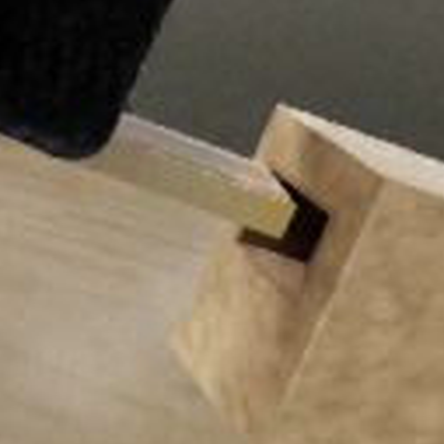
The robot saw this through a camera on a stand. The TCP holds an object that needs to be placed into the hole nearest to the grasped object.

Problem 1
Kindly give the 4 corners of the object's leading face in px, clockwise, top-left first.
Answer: (274, 167), (298, 206), (279, 239), (258, 199)
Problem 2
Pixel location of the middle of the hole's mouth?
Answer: (281, 229)
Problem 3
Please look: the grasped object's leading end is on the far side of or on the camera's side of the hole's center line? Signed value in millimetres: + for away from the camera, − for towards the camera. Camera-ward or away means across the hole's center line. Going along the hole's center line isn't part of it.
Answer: -3.7
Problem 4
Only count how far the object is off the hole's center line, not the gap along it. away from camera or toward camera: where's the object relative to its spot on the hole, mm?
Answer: toward camera, 3.7 mm
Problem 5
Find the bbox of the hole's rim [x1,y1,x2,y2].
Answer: [237, 167, 331, 296]
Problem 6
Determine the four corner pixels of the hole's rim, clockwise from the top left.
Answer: (269, 167), (331, 216), (293, 296), (237, 240)
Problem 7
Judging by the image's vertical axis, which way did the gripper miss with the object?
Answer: Up
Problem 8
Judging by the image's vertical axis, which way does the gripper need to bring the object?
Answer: Down
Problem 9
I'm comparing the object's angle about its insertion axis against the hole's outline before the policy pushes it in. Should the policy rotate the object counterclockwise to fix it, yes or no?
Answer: Yes.
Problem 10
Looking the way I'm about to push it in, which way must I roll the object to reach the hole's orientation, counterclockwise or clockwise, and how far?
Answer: Counterclockwise, 9°.
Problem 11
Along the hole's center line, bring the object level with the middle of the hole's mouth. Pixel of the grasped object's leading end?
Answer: (305, 212)
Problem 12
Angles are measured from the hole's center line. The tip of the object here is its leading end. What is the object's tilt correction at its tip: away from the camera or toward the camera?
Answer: The tip needs 7° away from the camera.
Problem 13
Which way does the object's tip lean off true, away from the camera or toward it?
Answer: Toward
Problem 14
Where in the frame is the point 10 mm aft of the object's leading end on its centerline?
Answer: (194, 171)
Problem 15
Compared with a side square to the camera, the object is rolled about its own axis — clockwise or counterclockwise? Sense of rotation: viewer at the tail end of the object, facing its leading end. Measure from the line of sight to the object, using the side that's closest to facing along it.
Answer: Clockwise
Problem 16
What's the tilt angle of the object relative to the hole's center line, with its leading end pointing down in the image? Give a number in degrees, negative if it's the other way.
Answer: +1
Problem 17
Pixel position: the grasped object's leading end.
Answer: (277, 202)
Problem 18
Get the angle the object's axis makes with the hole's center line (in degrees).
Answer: 7
